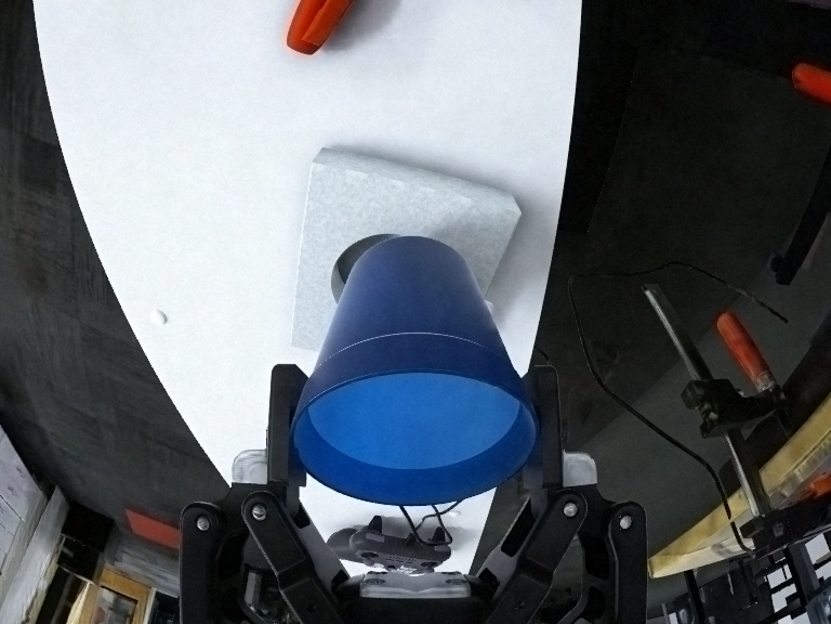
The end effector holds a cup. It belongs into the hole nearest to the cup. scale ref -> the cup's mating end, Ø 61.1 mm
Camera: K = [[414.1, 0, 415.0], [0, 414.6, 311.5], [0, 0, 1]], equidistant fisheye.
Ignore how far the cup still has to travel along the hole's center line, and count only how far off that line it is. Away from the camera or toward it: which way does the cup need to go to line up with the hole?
away
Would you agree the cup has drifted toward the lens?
Yes
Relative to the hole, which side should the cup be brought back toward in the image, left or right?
Left
